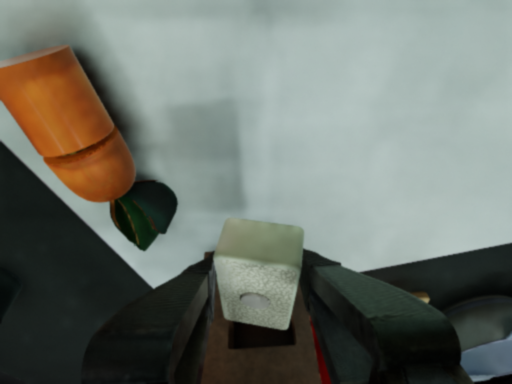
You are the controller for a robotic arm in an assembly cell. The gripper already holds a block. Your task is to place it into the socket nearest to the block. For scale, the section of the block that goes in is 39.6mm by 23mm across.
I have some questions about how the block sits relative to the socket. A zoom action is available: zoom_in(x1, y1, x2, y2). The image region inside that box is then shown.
zoom_in(120, 174, 330, 384)
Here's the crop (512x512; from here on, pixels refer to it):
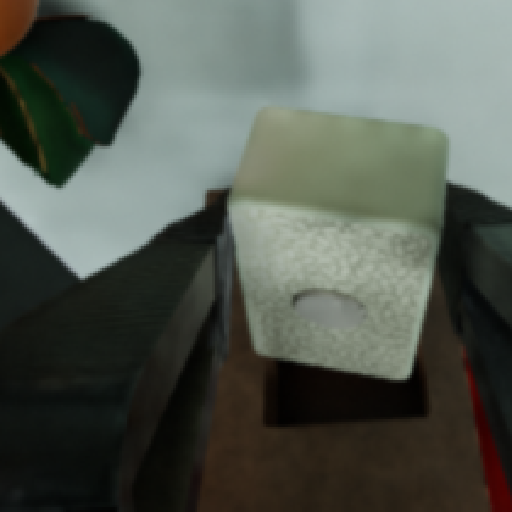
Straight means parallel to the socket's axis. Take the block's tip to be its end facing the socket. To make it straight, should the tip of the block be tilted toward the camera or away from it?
The tip should be tilted 4° toward the camera.
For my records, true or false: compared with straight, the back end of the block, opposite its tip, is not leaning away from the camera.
True
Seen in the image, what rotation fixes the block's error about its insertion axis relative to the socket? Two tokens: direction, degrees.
anticlockwise 13
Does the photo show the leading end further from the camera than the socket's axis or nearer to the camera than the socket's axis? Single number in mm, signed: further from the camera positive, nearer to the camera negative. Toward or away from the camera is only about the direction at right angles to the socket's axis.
0
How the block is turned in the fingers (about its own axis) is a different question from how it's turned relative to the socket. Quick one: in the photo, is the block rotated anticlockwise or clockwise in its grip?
It's rotated clockwise in its grip.
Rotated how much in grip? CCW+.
-13°
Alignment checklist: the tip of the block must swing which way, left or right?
right
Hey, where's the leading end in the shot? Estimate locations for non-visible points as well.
x=338, y=324
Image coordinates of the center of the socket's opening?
x=344, y=369
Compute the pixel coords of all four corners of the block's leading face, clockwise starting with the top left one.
x=278, y=271, x=415, y=293, x=405, y=383, x=256, y=356
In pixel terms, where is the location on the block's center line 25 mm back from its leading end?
x=336, y=279
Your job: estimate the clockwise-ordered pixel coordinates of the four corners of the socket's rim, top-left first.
x=266, y=326, x=418, y=315, x=431, y=416, x=262, y=428
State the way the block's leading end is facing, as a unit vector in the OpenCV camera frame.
[0.02, 0.70, 0.72]
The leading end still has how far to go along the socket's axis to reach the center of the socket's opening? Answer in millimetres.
25 mm
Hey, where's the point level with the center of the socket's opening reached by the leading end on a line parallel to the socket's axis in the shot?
x=344, y=368
